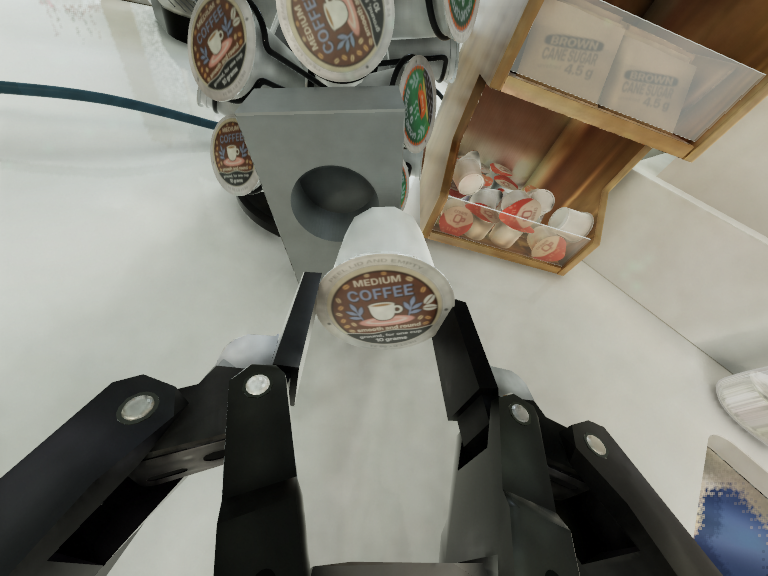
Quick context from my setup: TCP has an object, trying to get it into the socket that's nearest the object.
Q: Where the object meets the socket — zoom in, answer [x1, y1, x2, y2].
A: [240, 80, 540, 380]
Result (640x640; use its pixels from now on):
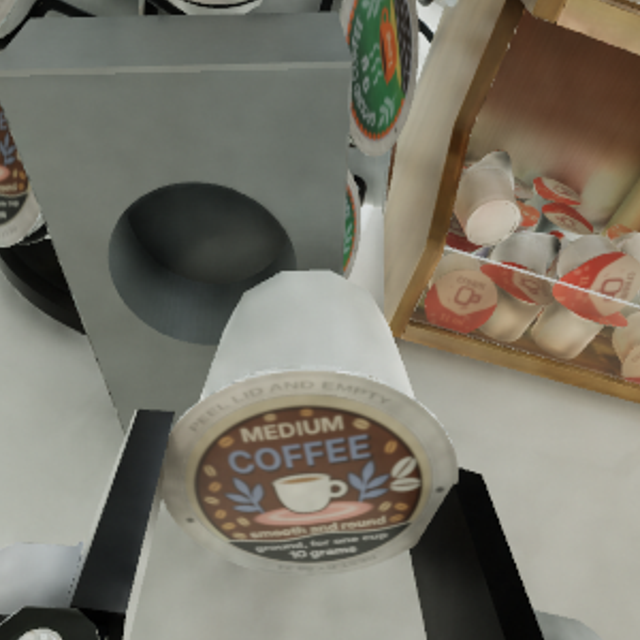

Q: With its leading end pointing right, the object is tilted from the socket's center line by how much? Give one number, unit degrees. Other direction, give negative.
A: 3.7

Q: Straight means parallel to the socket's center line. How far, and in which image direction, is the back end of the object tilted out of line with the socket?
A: 3.7° to the left

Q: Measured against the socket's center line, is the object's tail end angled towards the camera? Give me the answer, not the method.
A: Yes

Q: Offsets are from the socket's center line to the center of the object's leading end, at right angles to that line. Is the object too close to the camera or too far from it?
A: Too far

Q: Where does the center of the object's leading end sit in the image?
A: (307, 342)

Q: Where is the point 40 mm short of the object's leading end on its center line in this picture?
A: (307, 468)

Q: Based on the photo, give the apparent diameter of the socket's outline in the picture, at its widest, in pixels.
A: 192 px

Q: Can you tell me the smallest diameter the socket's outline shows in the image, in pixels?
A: 160 px

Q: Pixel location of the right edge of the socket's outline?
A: (297, 275)

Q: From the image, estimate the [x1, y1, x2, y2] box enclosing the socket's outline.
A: [107, 182, 297, 345]

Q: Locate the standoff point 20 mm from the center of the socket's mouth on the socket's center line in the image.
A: (199, 327)

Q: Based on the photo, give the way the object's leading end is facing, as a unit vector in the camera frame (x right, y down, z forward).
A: [0.00, -0.68, 0.73]

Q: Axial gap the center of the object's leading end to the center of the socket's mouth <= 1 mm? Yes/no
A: No

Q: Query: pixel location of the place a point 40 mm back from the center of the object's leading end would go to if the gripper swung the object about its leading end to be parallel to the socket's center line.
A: (320, 485)
